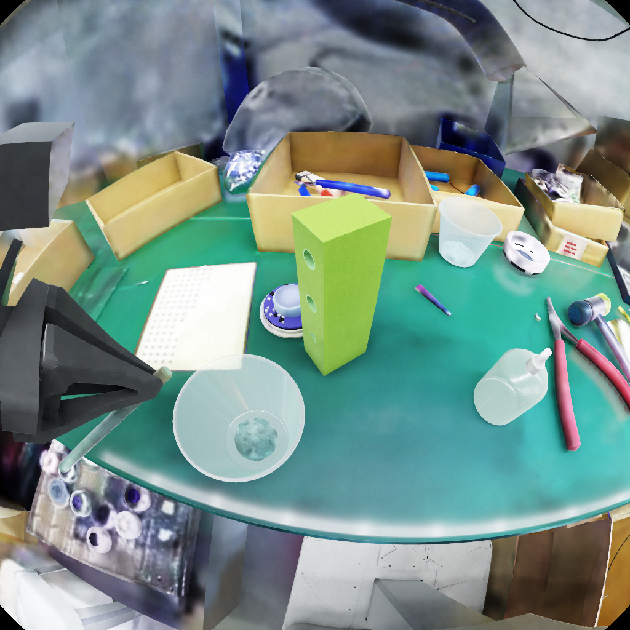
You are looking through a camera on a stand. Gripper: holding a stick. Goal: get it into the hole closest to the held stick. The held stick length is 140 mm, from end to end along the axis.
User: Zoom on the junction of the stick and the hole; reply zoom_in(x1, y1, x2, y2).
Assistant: zoom_in(90, 190, 360, 460)
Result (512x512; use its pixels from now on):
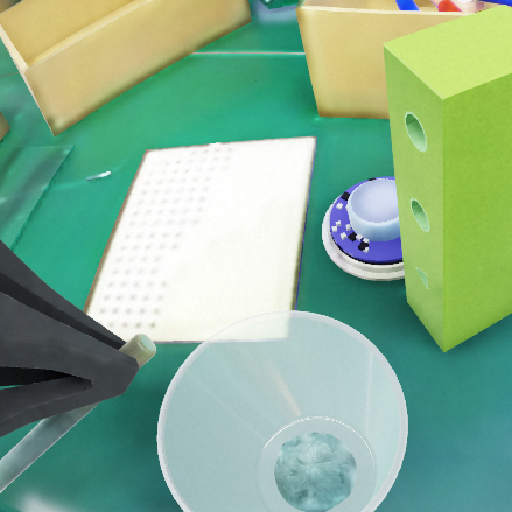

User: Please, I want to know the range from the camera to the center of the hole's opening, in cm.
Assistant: 18.1 cm

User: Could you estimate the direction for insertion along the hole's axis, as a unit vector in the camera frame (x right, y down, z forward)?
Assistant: [0.85, -0.43, 0.31]

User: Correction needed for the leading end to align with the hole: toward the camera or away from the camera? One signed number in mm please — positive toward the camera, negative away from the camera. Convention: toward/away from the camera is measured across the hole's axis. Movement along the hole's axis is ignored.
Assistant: 1.3

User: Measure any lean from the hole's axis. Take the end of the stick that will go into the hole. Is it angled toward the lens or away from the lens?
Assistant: Toward the lens

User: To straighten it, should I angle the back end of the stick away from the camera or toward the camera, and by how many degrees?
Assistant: Toward the camera, 15 degrees

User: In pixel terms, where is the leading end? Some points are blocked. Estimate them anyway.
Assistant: [148, 342]

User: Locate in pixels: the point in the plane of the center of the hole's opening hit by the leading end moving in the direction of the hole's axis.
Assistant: [416, 210]

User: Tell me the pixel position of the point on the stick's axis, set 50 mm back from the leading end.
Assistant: [55, 425]

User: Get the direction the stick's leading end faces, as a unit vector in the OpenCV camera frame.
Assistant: [0.79, -0.61, 0.04]

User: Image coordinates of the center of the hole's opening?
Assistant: [419, 215]

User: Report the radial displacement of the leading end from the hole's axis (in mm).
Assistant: 2.3 mm
